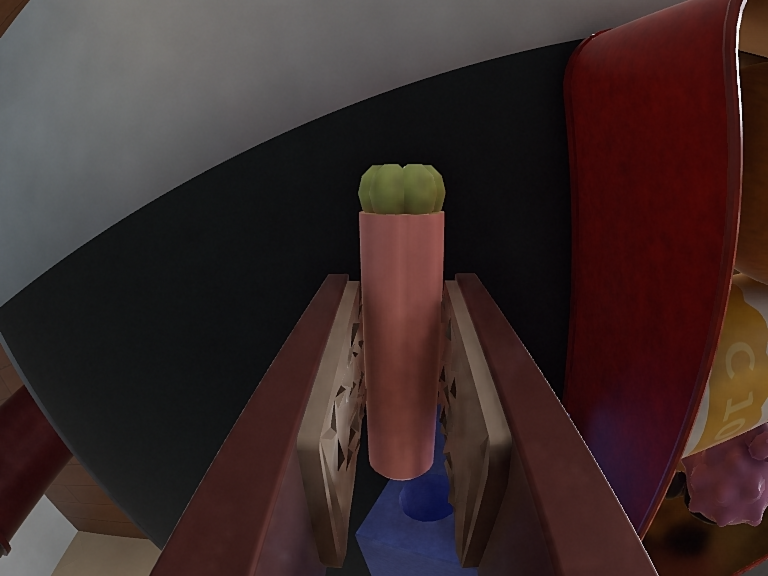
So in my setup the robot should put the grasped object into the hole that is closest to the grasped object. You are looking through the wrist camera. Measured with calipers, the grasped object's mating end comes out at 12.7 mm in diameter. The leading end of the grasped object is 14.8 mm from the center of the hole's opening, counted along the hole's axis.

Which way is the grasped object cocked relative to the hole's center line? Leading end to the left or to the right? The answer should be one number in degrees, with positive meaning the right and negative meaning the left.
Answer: -8

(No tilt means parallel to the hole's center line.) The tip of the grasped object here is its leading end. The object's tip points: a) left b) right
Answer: a

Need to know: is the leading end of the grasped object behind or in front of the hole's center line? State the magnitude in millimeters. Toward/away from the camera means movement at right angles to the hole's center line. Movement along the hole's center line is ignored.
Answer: in front, 2.0 mm

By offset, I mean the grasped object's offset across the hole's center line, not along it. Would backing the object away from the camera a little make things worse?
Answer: No

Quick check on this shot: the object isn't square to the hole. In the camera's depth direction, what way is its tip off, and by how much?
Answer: Toward the camera, 6°
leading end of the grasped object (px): (401, 463)
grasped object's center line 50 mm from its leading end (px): (401, 198)
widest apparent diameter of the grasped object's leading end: 64 px
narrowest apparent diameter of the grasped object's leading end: 40 px
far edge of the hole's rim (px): (425, 474)
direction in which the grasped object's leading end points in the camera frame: [0.01, 0.96, 0.26]
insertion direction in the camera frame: [0.15, 0.92, 0.36]
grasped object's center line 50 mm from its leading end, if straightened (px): (353, 206)
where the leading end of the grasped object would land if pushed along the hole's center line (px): (409, 507)
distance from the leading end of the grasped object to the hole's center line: 5.2 mm
